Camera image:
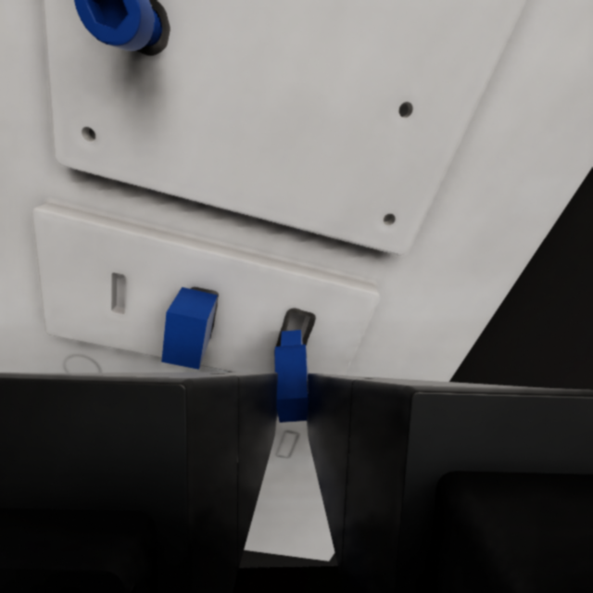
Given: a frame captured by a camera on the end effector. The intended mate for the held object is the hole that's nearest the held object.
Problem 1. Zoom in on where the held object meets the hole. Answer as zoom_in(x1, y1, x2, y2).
zoom_in(210, 270, 380, 440)
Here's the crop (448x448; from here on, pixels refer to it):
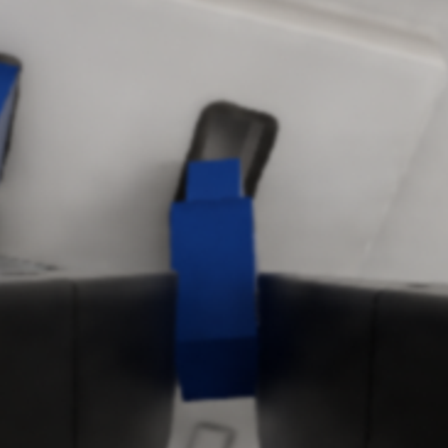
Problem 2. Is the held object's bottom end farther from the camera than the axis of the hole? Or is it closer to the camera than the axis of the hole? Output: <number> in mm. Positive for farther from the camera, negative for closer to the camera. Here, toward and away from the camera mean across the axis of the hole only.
1
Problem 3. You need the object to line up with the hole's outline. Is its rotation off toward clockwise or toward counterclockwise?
It's off toward counterclockwise.
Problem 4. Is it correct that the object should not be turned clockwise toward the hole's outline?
No
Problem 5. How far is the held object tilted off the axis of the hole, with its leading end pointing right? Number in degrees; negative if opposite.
0
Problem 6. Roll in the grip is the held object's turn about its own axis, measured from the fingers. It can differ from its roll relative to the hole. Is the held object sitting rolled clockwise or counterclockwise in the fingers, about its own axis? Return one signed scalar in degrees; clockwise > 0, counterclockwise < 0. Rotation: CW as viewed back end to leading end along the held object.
-8
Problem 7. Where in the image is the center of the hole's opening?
(222, 173)
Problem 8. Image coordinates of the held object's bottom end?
(221, 214)
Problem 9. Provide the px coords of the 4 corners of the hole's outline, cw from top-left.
(215, 112), (267, 124), (229, 229), (181, 218)
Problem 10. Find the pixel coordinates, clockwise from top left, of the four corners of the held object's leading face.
(187, 162), (239, 158), (251, 263), (203, 266)
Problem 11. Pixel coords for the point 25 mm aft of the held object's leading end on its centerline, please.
(219, 359)
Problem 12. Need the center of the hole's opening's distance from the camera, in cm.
12.9 cm
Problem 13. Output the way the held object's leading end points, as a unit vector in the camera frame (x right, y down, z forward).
[0.00, -0.51, 0.86]
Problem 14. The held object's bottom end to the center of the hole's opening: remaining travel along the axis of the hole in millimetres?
9 mm
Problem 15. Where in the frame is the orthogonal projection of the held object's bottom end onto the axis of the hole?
(222, 211)
